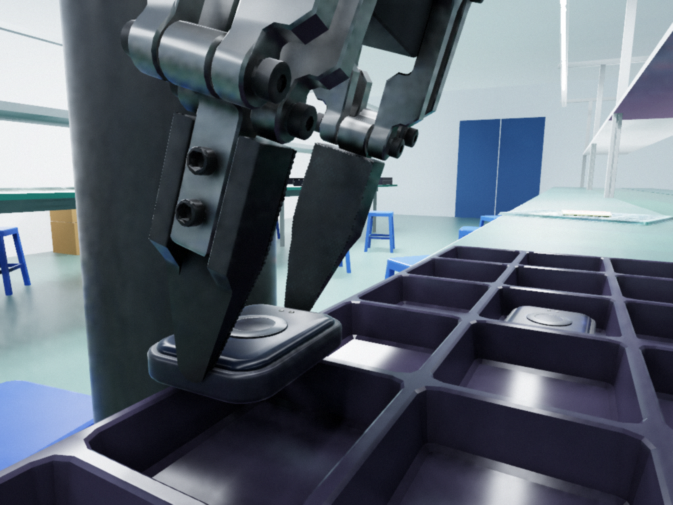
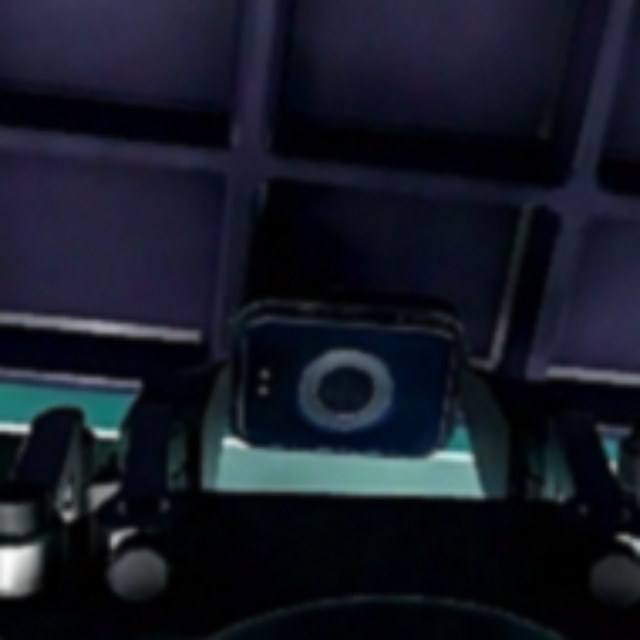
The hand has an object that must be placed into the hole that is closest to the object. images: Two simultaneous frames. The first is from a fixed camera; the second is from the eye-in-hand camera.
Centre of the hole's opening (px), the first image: (264, 406)
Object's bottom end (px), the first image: (253, 358)
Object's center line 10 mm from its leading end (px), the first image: (253, 326)
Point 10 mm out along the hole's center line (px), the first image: (264, 370)
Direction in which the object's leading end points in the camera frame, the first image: [-0.01, 0.99, 0.16]
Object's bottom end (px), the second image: (344, 362)
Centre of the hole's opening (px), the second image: (394, 304)
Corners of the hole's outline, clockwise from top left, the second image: (256, 174), (567, 209), (517, 421), (231, 394)
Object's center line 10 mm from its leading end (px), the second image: (346, 389)
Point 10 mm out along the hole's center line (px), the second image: (397, 329)
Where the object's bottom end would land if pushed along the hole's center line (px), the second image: (343, 343)
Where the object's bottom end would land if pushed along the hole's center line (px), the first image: (254, 382)

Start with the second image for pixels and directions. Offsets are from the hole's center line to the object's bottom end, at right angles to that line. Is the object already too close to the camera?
No

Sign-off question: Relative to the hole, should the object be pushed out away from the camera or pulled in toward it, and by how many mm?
In toward the camera, 9.0 mm

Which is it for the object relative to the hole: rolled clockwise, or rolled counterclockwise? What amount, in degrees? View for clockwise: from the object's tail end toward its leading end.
Counterclockwise, 2 degrees

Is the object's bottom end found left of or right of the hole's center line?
Left

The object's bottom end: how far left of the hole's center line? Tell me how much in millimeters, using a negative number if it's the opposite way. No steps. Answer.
12.1
